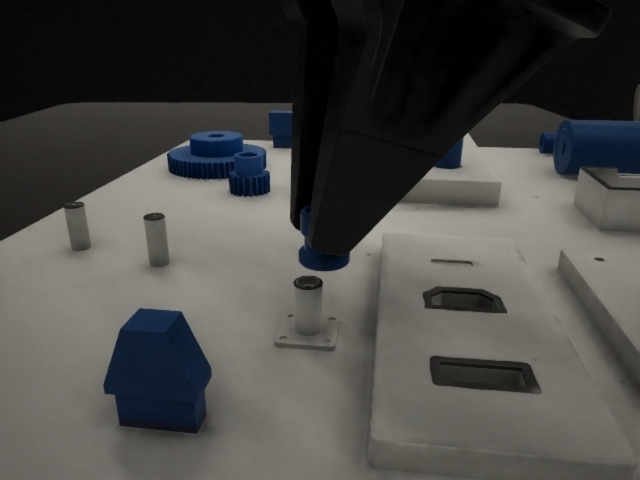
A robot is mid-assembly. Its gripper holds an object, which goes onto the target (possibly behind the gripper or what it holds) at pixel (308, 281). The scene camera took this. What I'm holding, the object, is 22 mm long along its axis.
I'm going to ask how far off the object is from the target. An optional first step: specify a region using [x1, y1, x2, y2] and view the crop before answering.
[270, 230, 370, 330]
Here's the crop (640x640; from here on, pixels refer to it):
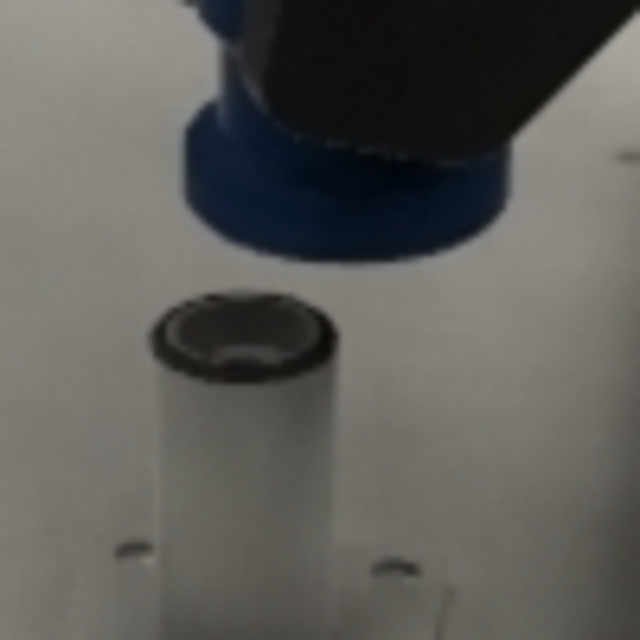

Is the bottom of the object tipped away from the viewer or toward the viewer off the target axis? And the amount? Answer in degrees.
0°

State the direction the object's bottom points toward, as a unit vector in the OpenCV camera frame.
[-0.01, 0.93, 0.37]

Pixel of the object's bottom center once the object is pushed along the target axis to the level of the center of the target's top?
(345, 314)

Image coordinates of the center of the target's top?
(243, 329)

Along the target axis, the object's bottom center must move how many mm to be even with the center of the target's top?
6 mm

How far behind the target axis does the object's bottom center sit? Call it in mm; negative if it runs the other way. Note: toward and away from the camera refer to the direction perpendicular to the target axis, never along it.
1
